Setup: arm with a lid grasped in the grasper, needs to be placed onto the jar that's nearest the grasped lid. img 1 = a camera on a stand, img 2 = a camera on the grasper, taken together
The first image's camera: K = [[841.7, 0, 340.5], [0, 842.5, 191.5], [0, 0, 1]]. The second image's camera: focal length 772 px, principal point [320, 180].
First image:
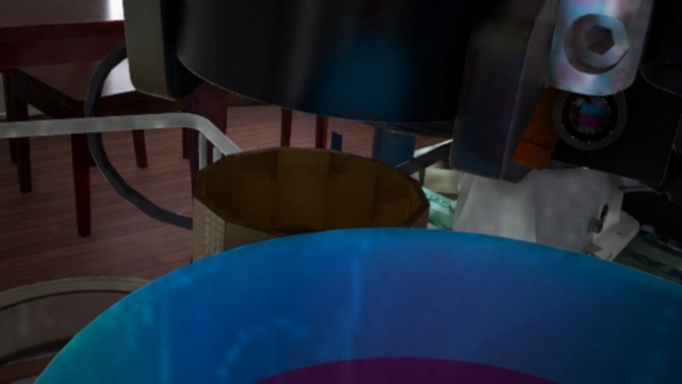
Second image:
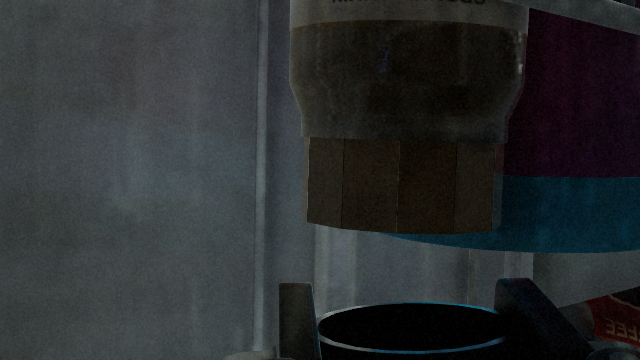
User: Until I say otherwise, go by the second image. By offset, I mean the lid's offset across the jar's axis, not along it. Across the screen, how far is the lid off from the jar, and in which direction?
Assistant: 3.3 mm to the right

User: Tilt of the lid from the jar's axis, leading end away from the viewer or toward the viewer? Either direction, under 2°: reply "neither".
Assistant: neither

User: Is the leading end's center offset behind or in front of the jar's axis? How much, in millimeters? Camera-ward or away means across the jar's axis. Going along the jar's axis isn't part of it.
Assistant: 8.5 mm behind

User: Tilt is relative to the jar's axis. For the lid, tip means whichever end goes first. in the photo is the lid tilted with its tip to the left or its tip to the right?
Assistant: left
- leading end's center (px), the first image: [334, 68]
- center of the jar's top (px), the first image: [312, 187]
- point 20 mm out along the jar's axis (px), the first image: [322, 65]
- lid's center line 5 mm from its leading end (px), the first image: [340, 33]
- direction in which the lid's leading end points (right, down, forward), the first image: [-0.16, 0.91, 0.40]
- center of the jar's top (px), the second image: [400, 221]
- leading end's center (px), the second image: [412, 324]
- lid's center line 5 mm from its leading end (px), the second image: [413, 348]
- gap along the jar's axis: 22.1 mm
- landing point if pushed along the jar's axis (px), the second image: [417, 217]
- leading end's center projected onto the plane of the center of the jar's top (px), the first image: [323, 211]

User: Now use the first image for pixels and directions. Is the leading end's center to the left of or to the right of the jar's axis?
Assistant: right

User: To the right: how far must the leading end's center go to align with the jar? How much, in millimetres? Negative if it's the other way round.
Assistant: -1.9
